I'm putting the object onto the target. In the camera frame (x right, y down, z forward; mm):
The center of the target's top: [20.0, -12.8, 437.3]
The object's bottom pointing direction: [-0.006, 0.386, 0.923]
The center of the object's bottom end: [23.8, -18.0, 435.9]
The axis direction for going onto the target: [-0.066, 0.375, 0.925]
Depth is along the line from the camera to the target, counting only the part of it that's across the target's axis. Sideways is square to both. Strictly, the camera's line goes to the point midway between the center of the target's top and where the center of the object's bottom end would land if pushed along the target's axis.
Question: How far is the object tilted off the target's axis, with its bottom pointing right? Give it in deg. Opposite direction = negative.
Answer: 3
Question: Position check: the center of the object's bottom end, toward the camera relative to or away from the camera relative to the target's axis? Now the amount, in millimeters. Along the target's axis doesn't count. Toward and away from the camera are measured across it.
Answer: Away, 5.0 mm
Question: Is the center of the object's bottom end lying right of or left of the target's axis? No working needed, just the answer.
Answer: Right
